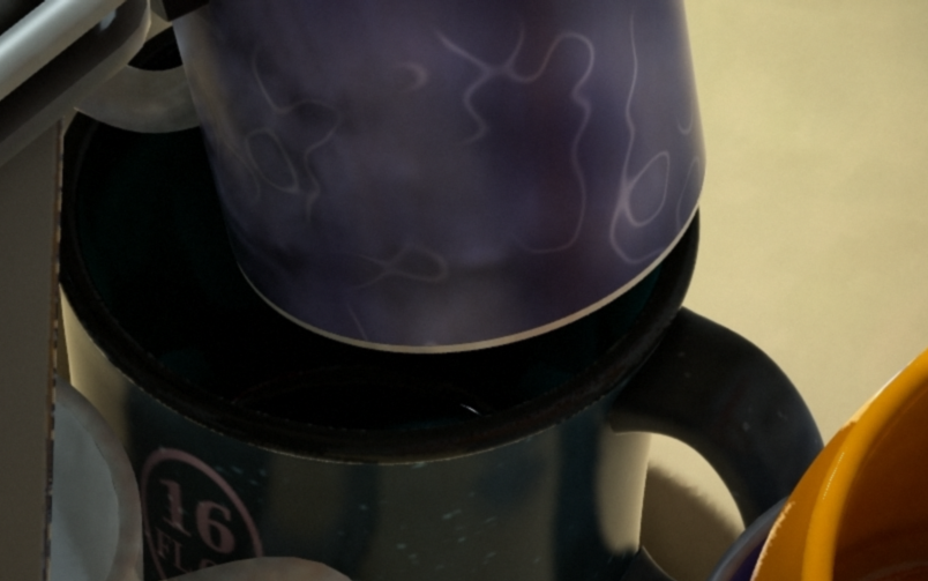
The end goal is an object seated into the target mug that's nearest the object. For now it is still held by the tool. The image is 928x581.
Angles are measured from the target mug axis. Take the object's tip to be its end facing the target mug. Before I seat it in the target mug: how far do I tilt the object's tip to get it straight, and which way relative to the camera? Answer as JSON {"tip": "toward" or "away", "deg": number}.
{"tip": "away", "deg": 6.2}
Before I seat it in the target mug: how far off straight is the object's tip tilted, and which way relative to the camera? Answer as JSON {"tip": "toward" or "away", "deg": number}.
{"tip": "toward", "deg": 6.2}
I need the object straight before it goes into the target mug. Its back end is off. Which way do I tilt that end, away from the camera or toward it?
Toward the camera.
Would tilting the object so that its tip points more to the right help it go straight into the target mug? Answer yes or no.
no
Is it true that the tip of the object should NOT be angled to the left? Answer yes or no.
no
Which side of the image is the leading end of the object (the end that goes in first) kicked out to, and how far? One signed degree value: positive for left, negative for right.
-11.5°
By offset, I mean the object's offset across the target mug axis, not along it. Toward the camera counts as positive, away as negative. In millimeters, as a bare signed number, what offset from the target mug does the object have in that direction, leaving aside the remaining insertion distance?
6.6
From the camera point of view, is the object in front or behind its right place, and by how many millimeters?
In front, 6.6 mm
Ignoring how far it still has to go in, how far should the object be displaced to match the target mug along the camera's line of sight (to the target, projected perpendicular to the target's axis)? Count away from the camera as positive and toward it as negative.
+6.6 mm
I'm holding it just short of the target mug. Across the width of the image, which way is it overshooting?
To the right.
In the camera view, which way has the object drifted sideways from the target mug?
To the right
